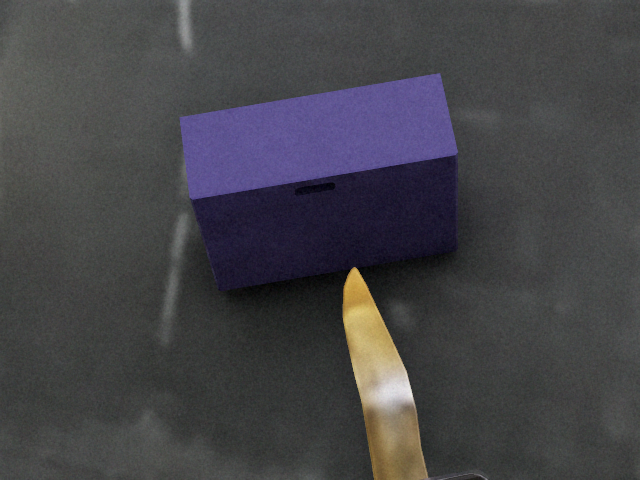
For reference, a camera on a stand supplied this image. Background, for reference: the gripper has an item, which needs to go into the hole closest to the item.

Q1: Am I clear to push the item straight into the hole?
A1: No. Turn the item 3° counterclockwise, as seen from its back end. Shift the item 5.6 mm left and 4.2 mm to the near side. Then guide it straight in.
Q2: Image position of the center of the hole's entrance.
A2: (314, 188)
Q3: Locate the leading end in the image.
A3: (352, 266)
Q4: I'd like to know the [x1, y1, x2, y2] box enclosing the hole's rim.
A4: [294, 182, 335, 195]
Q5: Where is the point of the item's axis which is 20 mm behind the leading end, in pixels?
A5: (368, 344)
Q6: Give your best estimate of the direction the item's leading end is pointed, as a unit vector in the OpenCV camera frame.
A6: [-0.17, -0.87, 0.46]
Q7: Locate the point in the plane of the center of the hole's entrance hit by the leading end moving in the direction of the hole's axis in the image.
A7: (339, 193)
